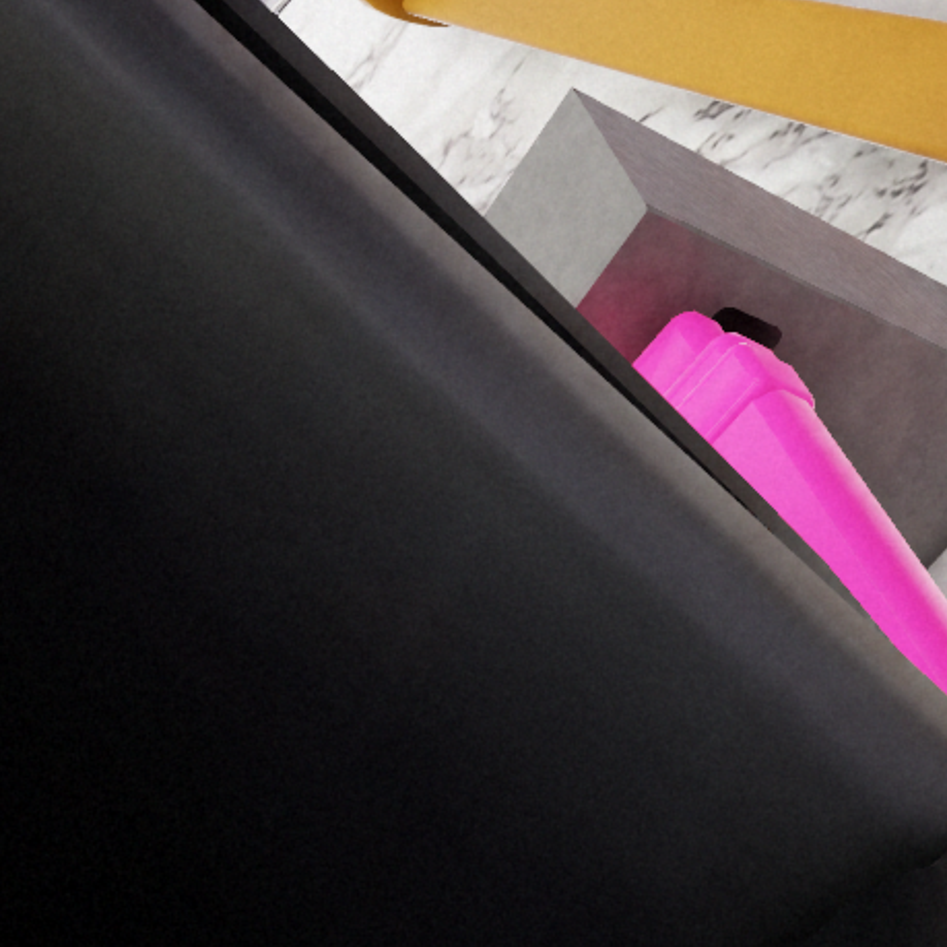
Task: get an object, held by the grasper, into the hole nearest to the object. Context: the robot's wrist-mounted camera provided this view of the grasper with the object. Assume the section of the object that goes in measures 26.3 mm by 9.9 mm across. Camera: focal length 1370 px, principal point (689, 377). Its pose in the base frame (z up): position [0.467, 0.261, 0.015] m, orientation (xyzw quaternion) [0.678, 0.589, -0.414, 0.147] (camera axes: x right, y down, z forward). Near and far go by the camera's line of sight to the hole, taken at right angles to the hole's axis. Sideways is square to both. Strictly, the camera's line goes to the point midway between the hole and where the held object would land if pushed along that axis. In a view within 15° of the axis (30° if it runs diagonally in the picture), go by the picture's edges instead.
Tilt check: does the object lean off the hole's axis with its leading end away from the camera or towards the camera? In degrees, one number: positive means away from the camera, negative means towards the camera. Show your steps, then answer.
If it were straight, the object would be seen about 44° from end-on
It's seen about 47° from end-on
Its back end leans 47 - 44 = 3° away from the camera, so its leading end points towards the camera
So: -3
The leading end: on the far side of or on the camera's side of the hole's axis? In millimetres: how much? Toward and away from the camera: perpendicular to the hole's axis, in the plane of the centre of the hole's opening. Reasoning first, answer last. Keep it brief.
Leading end at (649, 364), hole at (689, 400)
Gap along the axis ≈ 1.1 mm
Pushed straight in, it lands at (646, 359)
Its miss has a component of 57.6 px towards the camera
Scale that way ≈ 5.89 px/mm
Offset = 57.6 / 5.89 = 9.8 mm
So: Camera's side, 9.8 mm
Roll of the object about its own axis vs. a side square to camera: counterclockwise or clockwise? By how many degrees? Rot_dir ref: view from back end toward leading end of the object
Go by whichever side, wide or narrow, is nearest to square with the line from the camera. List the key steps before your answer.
Across its leading end, its midline runs from (601, 419) to (699, 308)
Square to the camera, that would run from (582, 404) to (715, 324)
So it's rolled about 25° counterclockwise
So: Counterclockwise, 25°
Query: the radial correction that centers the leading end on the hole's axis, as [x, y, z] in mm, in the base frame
[1.8, -2.6, -9.5]
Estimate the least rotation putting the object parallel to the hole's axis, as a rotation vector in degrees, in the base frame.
[2, -3, 0]
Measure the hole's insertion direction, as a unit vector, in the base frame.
[-0.83, -0.56, 0.00]
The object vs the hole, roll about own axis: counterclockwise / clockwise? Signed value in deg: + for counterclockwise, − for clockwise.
-5
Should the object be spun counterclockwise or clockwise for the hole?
Counterclockwise
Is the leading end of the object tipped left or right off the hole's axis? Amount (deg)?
Left, 2°
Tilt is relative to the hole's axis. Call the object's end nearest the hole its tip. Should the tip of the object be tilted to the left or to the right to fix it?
The tip should be tilted to the right.
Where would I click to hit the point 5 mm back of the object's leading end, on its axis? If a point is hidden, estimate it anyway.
(665, 392)
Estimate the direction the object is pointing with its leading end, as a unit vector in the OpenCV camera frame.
[-0.40, -0.63, 0.66]
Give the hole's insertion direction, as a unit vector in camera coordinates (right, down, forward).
[-0.35, -0.61, 0.71]
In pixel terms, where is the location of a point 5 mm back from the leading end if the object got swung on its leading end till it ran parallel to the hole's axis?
(663, 391)
